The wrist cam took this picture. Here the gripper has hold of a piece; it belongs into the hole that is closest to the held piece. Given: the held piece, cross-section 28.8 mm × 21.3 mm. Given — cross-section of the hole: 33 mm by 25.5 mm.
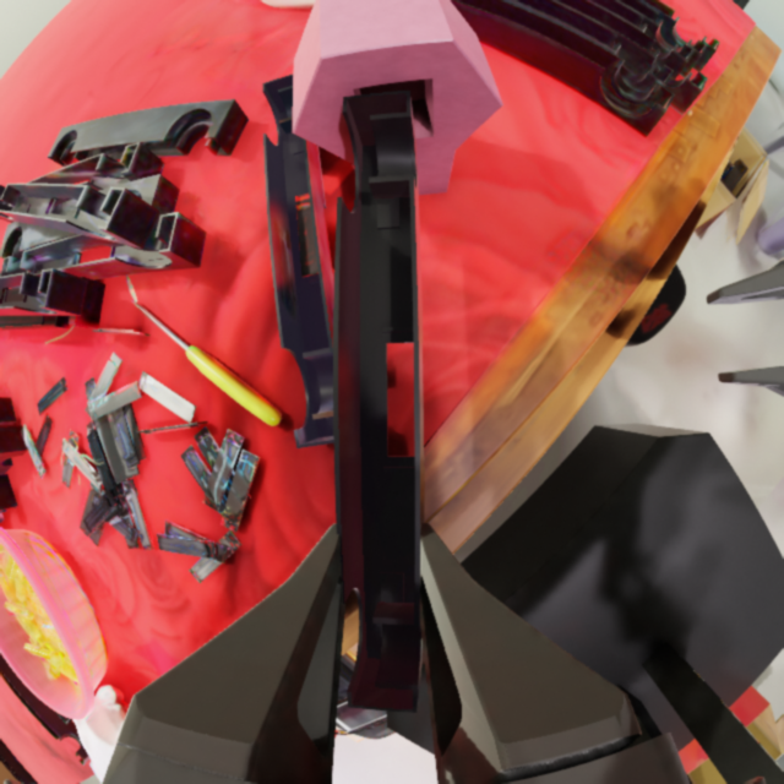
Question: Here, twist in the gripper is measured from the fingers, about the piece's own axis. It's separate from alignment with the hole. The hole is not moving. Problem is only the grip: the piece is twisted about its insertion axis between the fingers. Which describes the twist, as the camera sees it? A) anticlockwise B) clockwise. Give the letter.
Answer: A
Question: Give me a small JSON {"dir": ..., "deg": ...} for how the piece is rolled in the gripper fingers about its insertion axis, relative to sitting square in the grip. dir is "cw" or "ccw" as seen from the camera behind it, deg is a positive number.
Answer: {"dir": "ccw", "deg": 8}
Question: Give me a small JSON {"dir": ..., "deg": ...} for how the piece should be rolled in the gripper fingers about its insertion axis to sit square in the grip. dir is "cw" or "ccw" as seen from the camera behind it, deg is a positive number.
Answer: {"dir": "cw", "deg": 8}
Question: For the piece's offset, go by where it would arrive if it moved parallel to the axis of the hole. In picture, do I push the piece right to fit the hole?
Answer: Yes
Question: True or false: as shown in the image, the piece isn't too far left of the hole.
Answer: False
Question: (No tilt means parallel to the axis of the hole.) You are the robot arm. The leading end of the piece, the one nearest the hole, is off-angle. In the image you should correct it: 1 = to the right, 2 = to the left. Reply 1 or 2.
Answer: 2
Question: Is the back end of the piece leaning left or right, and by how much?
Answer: Left, 6°
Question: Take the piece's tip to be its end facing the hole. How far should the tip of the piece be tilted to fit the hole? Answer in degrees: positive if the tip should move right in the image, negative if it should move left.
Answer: -6°
